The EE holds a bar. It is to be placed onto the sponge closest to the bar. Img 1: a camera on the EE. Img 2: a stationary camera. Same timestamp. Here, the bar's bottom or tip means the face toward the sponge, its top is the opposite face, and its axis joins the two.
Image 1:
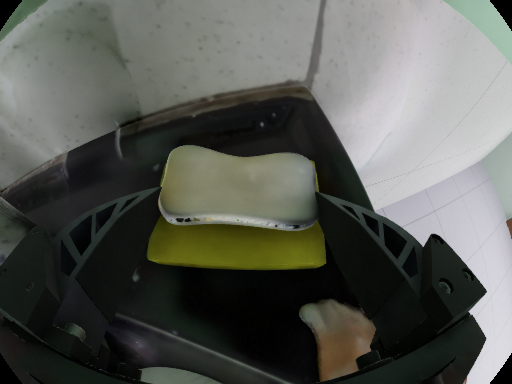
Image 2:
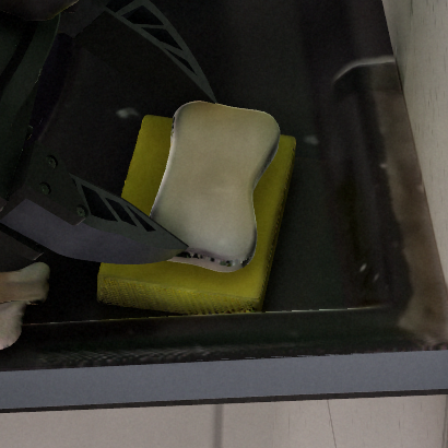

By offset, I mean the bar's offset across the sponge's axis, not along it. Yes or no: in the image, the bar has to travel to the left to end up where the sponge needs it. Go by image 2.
Yes

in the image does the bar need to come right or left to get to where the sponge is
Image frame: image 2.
left

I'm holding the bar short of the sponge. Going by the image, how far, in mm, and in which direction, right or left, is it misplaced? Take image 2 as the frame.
5.0 mm, right

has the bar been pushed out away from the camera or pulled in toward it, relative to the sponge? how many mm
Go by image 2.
pulled in toward the camera, 5.2 mm

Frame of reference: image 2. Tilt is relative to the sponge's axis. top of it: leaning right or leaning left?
right

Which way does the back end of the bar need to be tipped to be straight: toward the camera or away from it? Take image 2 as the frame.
The back end needs to be tipped away from the camera.

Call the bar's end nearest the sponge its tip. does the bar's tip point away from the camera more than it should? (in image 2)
yes

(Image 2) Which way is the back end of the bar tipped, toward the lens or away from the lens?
Toward the lens
